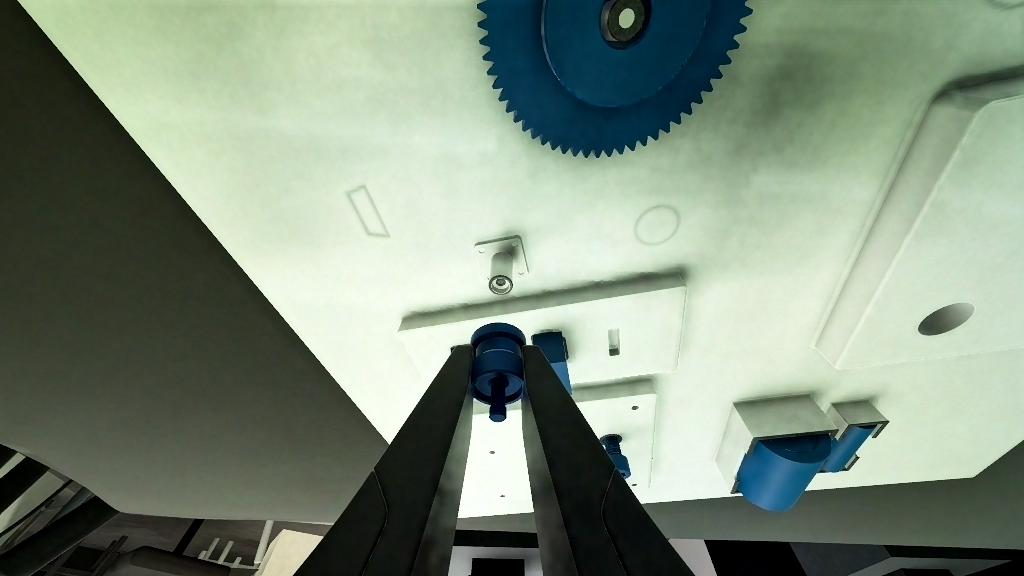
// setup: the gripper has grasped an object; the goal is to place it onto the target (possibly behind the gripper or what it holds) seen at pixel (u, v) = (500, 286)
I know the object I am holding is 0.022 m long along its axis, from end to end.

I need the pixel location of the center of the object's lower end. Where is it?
(498, 341)
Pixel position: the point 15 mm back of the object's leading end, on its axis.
(497, 388)
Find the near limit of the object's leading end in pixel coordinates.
(499, 320)
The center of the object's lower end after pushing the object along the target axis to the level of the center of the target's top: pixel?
(501, 278)
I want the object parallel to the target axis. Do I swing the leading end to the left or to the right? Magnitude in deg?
1° right
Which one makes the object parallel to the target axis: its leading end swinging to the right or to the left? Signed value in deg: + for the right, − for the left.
1
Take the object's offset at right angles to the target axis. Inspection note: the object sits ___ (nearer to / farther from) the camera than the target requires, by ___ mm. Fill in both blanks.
Nearer to, 3.4 mm
